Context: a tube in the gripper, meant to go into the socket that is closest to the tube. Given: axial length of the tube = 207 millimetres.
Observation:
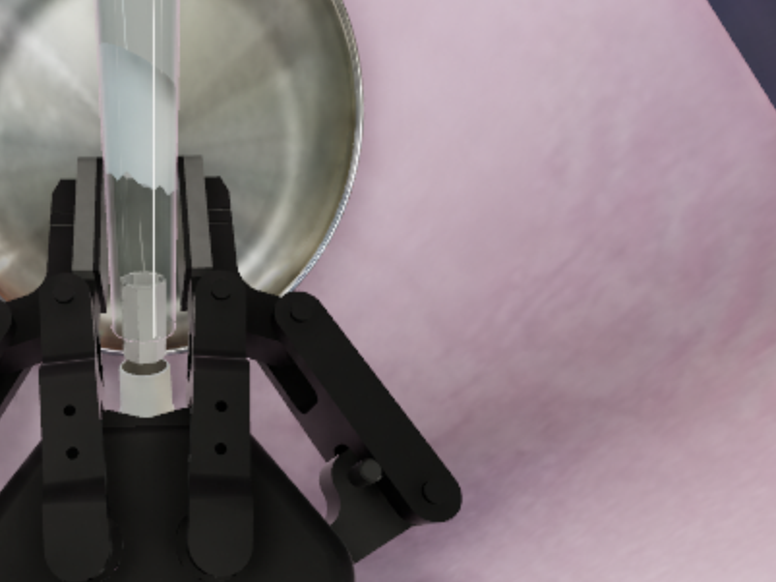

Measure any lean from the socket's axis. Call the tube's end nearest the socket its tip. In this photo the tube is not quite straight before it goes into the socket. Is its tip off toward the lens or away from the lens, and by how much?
Away from the lens, 5°
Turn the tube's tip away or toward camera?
toward
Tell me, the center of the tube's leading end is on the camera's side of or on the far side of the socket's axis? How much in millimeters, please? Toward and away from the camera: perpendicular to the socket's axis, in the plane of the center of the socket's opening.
Camera's side, 6.8 mm
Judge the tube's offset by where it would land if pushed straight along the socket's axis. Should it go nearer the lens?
No
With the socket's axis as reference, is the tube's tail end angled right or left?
Right
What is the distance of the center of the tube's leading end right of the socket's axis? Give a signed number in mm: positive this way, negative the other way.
0.2
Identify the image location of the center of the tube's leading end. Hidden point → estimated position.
(144, 353)
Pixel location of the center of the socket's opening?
(144, 365)
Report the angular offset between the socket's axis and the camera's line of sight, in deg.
65°
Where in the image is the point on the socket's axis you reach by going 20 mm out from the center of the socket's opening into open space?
(141, 311)
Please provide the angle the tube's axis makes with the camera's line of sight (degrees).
61°
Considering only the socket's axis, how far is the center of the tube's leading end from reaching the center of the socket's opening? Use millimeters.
7.7 mm
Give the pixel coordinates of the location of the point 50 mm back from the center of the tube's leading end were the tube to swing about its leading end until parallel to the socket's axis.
(136, 196)
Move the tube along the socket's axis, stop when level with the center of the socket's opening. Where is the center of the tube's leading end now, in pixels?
(145, 373)
